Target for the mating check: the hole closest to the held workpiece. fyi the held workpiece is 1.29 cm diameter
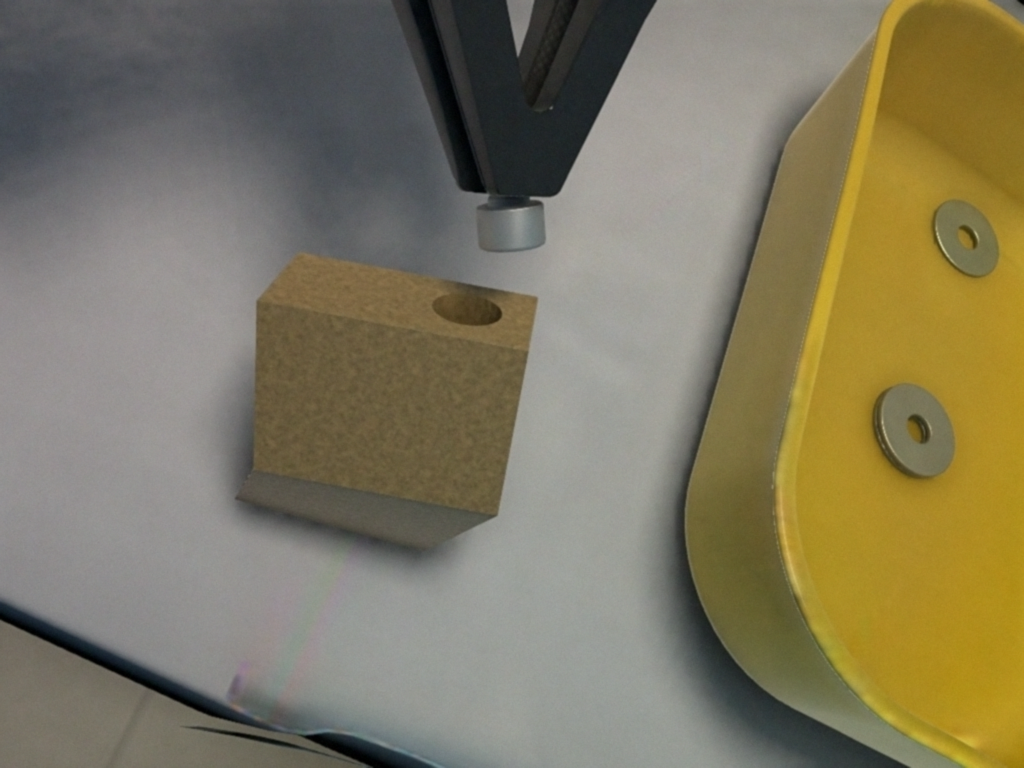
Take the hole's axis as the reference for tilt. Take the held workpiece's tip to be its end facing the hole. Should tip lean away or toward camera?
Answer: away
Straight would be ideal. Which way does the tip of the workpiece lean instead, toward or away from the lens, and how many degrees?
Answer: Toward the lens, 11°
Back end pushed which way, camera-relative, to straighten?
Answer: Toward the camera.
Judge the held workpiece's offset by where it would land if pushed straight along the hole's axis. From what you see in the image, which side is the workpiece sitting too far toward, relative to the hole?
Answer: The right
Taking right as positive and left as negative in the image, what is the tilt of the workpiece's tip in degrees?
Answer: 14°
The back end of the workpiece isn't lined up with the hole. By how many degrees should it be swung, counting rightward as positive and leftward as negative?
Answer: +14°
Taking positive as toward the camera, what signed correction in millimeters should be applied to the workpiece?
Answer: +2.7 mm
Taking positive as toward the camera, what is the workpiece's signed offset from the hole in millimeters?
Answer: -2.7 mm
